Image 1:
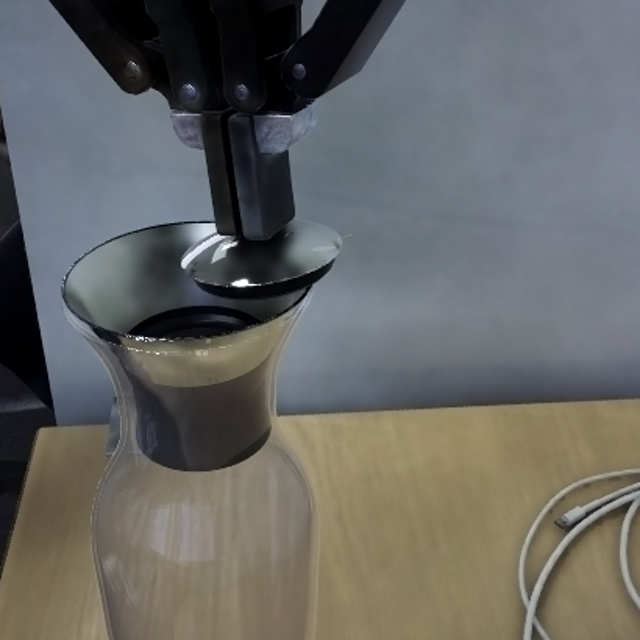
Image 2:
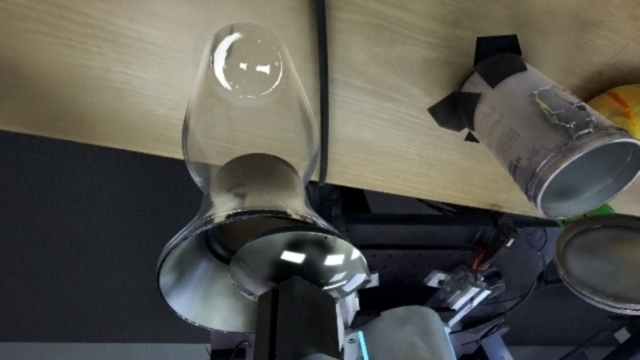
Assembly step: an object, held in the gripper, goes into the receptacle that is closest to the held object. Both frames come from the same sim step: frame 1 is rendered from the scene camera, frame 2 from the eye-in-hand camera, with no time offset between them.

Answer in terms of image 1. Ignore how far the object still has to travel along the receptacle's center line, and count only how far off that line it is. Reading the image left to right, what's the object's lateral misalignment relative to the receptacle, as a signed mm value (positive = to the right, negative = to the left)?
+24.4 mm

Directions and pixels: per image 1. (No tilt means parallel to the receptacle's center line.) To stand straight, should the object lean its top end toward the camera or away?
toward

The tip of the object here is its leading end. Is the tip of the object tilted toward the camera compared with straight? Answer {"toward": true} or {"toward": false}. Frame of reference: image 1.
{"toward": true}

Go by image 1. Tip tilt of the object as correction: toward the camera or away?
As correction, the tip should be tilted 5° away from the camera.

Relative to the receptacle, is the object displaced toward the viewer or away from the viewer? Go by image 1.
Toward the viewer

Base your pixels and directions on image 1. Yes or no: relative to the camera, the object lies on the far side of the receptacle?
No

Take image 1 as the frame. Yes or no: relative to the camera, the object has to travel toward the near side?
No

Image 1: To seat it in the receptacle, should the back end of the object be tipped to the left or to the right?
right

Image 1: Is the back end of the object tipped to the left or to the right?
left

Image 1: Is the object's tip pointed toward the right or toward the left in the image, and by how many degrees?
Toward the right, 6°
